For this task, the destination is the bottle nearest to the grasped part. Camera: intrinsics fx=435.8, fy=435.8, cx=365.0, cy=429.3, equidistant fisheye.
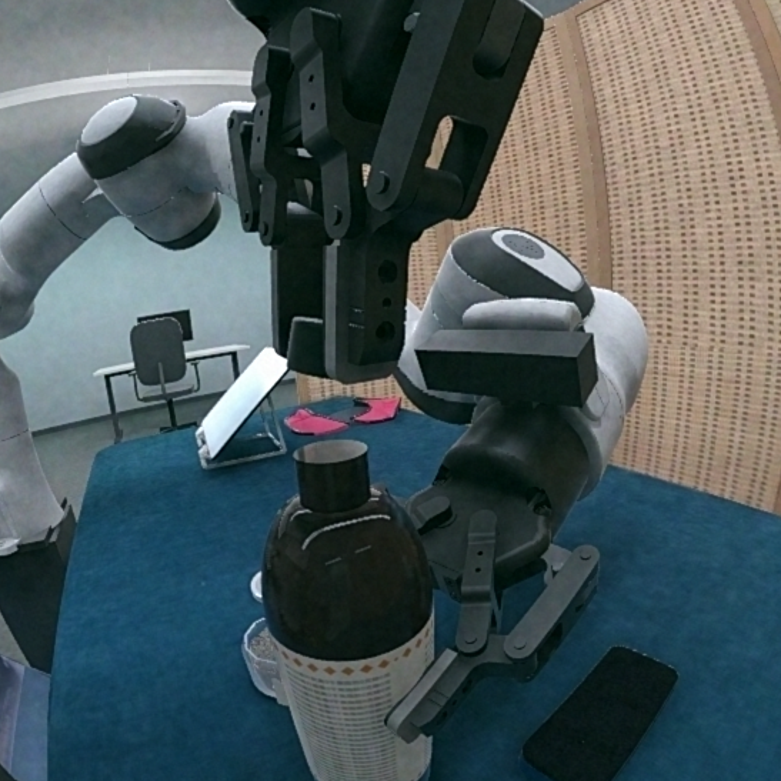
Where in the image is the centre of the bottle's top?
[330, 450]

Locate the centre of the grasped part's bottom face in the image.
[329, 372]

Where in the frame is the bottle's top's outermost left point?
[293, 454]

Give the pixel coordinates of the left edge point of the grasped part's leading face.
[285, 365]

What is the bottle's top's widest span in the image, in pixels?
74

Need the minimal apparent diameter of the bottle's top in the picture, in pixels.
23

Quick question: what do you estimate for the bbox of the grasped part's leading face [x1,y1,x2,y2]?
[285, 363, 372, 382]

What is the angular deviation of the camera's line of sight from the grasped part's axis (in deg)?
81

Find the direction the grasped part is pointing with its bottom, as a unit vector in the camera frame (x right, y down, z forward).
[-0.17, 0.95, 0.27]

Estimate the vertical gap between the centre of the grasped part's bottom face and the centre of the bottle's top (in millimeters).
24.7

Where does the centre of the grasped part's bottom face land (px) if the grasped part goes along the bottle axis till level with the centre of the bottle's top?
[337, 446]

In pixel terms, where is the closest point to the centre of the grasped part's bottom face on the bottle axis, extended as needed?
[321, 374]

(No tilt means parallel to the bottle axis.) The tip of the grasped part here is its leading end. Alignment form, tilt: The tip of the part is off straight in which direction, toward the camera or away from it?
The tip is off straight by 2° away from the camera.

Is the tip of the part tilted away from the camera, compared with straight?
Yes

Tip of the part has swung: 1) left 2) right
1

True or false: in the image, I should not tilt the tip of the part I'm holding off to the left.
True

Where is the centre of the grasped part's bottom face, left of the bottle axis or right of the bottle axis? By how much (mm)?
2.4 mm right

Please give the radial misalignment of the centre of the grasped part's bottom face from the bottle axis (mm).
4.4
